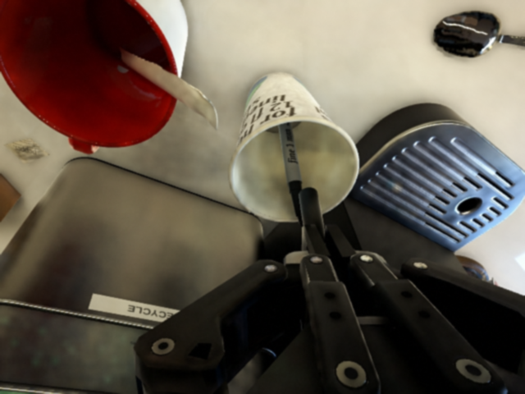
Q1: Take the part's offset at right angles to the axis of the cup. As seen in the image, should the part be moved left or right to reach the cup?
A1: Left
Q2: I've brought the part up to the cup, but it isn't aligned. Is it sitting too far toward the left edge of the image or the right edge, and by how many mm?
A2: The right edge, 6.4 mm
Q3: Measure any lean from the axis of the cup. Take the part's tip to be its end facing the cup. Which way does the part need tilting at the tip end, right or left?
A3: Left
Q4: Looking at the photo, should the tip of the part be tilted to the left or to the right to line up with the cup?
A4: To the left.
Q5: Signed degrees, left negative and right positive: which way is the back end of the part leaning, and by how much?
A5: -3°
